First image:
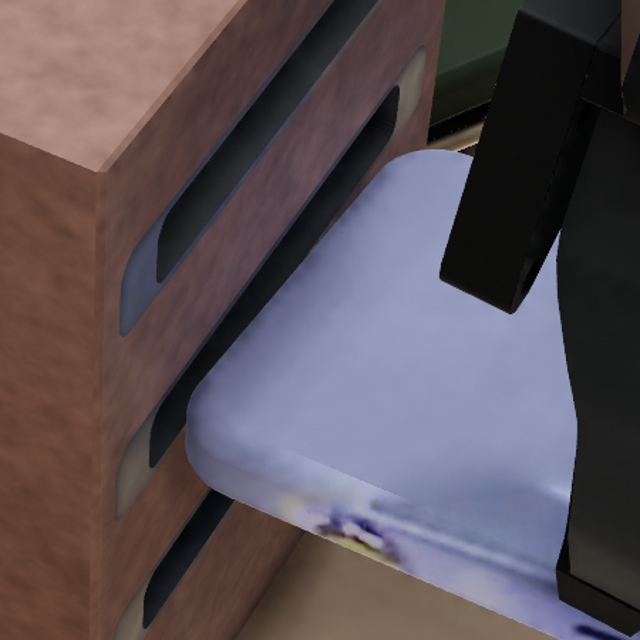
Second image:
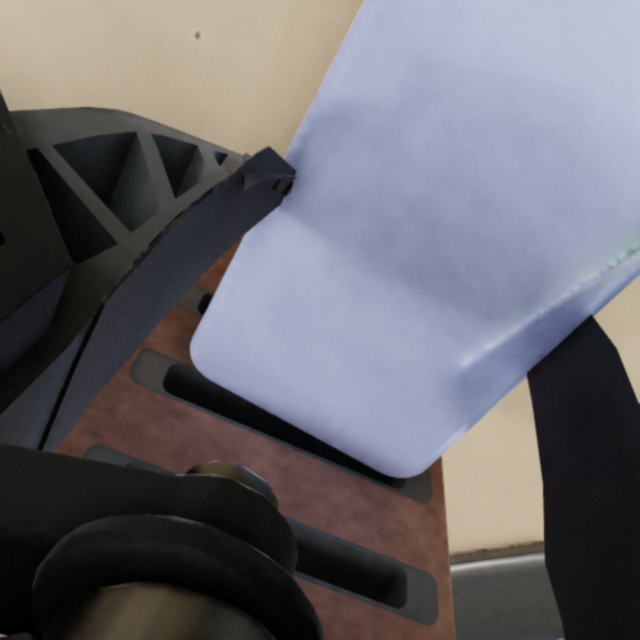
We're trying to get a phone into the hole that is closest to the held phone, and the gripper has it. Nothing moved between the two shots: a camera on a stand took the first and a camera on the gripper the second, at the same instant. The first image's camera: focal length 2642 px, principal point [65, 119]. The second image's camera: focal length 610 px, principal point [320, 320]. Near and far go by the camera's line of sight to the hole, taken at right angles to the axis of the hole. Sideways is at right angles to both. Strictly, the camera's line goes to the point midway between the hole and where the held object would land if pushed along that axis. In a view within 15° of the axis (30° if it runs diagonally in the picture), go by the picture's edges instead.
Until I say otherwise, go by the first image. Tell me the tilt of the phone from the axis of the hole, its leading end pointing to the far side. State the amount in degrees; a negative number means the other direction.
+3
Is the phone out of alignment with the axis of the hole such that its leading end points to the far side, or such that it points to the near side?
far side
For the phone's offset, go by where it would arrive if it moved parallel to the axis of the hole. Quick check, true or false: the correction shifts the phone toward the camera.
True
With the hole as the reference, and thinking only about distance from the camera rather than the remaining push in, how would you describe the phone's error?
Further from the camera than the target
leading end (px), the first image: [290, 288]
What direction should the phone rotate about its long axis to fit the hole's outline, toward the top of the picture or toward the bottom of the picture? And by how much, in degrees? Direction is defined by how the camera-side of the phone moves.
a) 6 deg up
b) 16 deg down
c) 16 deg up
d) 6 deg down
d
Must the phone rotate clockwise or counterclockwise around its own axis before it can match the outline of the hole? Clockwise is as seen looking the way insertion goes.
counterclockwise
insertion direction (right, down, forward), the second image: [-0.44, 0.70, 0.56]
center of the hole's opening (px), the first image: [282, 264]
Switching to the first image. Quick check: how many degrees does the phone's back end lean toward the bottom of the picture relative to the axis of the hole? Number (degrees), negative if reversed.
-1
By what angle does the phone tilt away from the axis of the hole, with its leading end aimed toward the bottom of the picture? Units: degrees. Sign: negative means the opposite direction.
+1
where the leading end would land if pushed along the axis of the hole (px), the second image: [295, 423]
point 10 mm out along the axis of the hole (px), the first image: [355, 295]
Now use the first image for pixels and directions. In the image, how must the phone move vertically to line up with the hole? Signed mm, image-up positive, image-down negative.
+2.4 mm
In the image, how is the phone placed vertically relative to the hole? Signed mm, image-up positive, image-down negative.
-2.4 mm
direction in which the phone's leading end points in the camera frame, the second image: [-0.45, 0.66, 0.60]
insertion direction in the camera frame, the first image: [-0.86, -0.35, 0.37]
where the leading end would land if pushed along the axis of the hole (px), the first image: [276, 283]
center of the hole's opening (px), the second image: [290, 428]
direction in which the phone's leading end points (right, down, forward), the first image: [-0.85, -0.32, 0.41]
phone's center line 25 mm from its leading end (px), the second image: [345, 357]
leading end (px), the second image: [298, 418]
